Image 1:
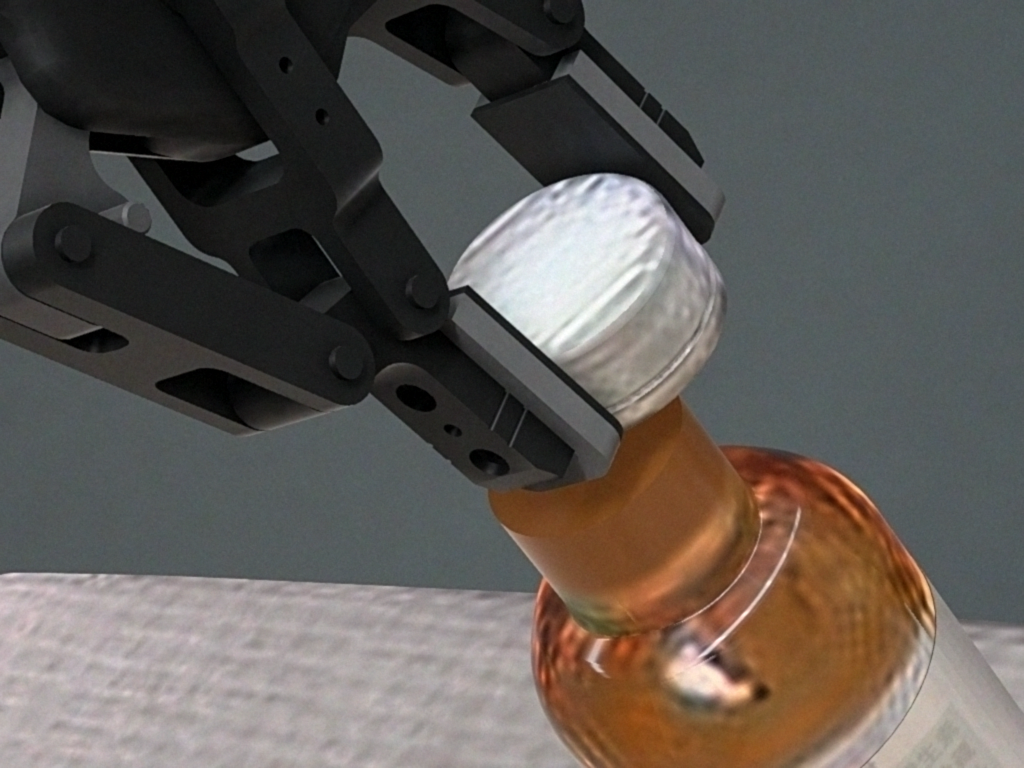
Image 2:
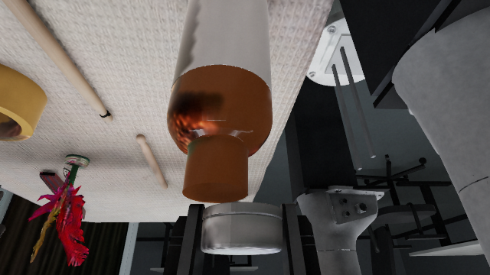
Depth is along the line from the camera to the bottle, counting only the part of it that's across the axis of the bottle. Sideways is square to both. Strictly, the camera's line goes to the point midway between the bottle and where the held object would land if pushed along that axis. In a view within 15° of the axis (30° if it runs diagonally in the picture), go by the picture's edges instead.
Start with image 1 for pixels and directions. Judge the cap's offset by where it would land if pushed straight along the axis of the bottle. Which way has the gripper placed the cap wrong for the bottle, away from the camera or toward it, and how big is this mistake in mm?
Away from the camera, 6.8 mm.
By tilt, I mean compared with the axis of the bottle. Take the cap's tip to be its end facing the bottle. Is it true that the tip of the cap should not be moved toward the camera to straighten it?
No
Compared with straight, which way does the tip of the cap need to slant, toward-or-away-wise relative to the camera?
Toward the camera
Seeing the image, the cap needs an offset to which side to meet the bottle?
The left
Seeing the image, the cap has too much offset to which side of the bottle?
The right
